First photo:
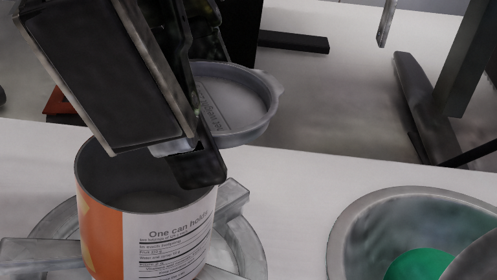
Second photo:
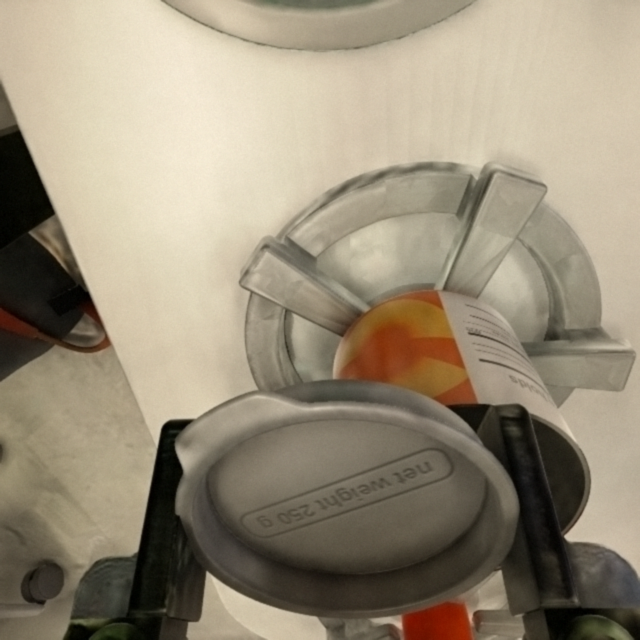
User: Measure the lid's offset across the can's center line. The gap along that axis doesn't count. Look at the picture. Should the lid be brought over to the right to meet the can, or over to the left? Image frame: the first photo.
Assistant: left
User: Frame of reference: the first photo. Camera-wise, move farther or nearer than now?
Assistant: Nearer
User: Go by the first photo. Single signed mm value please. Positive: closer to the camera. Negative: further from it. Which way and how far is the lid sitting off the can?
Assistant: -24
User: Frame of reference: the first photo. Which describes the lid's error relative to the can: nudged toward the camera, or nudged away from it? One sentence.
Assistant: It's nudged away from the camera.
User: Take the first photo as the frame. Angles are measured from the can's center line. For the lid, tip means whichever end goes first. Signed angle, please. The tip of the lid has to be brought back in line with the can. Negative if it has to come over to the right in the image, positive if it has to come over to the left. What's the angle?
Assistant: 2°
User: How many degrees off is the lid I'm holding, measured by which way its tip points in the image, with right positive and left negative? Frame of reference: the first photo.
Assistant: 2°
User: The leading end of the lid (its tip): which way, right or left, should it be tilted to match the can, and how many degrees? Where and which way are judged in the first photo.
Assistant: Left, 2°
